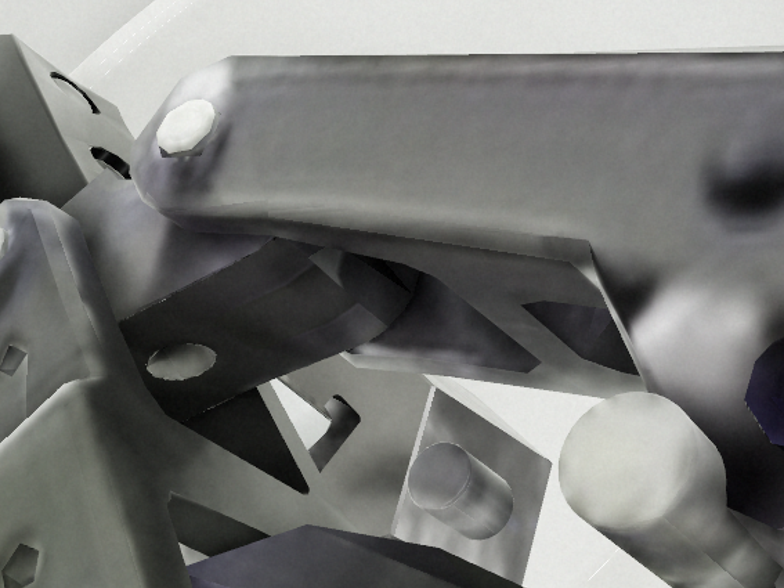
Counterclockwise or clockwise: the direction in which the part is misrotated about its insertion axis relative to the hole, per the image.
clockwise

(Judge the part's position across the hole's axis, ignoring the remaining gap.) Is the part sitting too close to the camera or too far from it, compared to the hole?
Too close

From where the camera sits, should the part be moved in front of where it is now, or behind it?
behind

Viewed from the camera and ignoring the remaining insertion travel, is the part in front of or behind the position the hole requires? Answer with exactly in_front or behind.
in_front

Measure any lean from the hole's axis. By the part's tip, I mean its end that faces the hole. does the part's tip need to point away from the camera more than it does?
yes

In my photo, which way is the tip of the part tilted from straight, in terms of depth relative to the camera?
Toward the camera

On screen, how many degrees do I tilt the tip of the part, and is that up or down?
7°, up

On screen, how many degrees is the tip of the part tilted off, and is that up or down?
7°, down

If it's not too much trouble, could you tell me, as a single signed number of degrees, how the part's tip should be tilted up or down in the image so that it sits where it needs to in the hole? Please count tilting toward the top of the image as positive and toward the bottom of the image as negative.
+7°
